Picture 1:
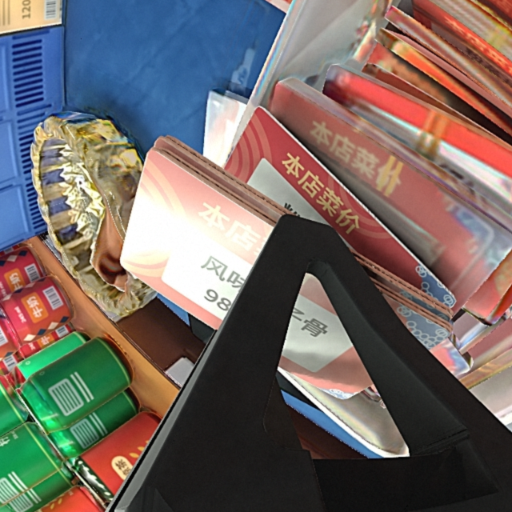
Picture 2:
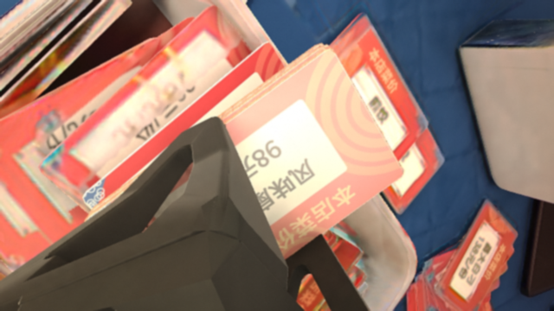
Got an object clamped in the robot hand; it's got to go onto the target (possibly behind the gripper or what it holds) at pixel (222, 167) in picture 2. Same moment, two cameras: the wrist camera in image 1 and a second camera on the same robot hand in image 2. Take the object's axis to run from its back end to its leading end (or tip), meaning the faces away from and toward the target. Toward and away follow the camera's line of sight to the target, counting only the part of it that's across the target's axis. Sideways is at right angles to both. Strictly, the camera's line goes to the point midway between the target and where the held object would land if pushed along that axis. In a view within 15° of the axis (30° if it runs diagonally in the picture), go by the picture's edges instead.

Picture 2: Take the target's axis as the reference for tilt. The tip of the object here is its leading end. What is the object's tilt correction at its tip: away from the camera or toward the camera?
The tip needs 6° toward the camera.

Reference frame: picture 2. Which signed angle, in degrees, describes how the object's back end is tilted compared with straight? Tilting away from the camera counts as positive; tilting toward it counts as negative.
-6°

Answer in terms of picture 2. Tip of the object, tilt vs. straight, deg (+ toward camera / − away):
-6°

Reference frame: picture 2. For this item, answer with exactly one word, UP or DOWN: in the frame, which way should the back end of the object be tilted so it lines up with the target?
UP

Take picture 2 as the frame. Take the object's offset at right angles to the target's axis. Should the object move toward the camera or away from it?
toward

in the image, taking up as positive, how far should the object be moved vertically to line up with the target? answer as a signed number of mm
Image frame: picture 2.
+1 mm

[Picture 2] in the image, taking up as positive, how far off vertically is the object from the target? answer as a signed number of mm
-1 mm

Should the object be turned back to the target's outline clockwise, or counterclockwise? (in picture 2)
clockwise

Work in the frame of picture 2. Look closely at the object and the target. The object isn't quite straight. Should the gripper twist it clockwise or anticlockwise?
clockwise
